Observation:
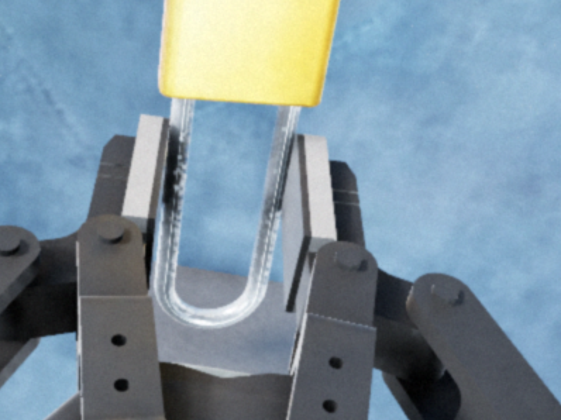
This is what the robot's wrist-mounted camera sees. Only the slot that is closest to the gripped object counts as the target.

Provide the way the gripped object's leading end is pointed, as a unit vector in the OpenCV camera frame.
[-0.12, 0.83, 0.55]
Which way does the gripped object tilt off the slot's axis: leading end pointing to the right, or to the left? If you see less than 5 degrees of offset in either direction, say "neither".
neither
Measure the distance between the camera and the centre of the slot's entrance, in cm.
24.1 cm
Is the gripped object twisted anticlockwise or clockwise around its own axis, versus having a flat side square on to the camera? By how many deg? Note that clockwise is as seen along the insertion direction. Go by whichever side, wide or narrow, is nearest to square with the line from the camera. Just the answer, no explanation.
Anticlockwise, 9 degrees
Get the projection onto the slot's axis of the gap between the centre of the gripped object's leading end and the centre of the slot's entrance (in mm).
10.3 mm
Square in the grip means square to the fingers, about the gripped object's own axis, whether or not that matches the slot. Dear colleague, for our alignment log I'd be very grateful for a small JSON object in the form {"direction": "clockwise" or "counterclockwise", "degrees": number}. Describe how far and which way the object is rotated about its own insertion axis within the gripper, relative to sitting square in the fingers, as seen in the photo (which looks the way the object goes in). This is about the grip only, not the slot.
{"direction": "counterclockwise", "degrees": 6}
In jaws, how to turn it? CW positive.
+6°
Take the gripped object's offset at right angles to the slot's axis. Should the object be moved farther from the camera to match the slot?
No
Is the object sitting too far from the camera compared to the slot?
Yes
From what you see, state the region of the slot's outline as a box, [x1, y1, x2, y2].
[169, 365, 285, 399]
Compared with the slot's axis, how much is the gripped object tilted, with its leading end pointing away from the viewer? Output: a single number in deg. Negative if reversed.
0
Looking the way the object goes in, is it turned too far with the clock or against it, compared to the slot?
Against it
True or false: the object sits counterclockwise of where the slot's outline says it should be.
True.
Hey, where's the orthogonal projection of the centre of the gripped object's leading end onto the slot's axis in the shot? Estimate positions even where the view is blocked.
[232, 351]
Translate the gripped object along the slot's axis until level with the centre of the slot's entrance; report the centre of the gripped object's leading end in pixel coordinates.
[200, 356]
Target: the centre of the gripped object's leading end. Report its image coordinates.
[205, 326]
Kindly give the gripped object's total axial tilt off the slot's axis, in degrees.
1 degree
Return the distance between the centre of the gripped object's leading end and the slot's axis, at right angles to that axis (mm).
11.5 mm
